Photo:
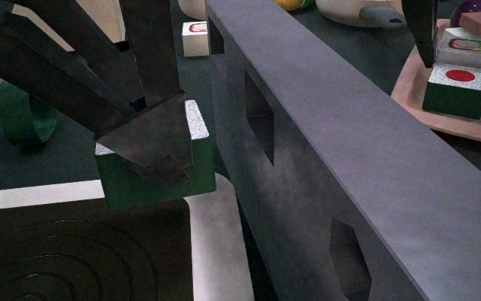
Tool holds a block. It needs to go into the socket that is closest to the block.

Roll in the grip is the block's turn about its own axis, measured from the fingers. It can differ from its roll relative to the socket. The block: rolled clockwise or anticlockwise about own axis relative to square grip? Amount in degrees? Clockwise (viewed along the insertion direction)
5 degrees anticlockwise
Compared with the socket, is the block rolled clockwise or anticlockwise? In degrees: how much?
6 degrees anticlockwise
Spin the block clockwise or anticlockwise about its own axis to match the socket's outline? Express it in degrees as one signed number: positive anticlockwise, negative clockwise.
-6
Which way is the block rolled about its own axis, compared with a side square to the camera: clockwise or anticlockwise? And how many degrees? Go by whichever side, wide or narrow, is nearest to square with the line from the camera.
26 degrees clockwise
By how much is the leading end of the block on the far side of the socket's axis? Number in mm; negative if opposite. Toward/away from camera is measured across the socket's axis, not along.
2
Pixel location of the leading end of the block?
[205, 142]
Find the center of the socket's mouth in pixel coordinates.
[258, 115]
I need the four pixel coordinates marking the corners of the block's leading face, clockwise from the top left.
[195, 99], [211, 136], [217, 191], [201, 146]
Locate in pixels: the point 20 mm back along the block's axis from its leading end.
[151, 151]
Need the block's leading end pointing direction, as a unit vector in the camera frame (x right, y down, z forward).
[0.97, -0.17, 0.17]
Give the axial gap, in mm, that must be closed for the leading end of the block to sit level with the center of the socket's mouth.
21 mm
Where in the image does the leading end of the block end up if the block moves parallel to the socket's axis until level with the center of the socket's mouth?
[259, 133]
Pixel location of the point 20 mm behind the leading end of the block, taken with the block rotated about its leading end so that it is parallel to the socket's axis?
[151, 151]
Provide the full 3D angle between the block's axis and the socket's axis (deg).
1
